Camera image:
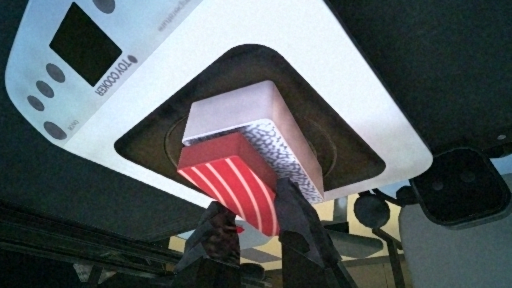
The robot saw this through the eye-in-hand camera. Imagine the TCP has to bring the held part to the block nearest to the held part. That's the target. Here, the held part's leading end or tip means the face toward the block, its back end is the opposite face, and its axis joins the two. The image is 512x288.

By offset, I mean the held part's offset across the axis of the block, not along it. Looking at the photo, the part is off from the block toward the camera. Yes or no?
No
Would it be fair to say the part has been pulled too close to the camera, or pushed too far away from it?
pushed
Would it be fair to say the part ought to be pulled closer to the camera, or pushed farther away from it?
pulled
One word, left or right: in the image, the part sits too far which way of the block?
left
